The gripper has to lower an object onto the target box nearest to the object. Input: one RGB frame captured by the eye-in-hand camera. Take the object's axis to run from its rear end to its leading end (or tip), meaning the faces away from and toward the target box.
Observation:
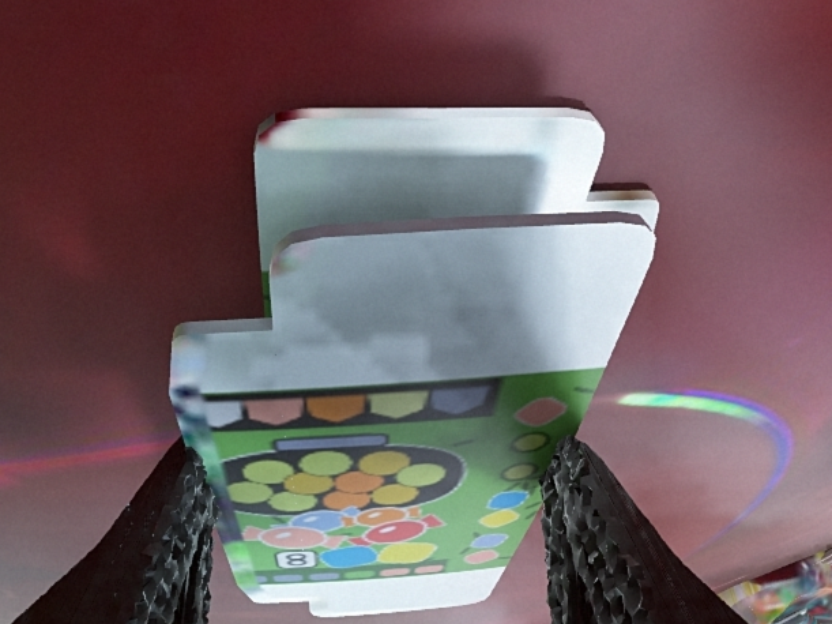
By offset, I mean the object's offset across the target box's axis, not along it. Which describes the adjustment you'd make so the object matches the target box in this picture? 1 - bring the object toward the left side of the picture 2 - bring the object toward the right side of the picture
2
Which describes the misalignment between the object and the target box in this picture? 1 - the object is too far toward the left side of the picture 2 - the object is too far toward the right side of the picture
1
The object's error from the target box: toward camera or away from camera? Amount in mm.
Away from camera, 1.0 mm.
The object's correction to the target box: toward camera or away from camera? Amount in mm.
Toward camera, 1.0 mm.
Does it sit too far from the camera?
Yes.
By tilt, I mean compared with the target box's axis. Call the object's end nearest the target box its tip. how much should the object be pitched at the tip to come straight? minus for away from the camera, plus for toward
+3°
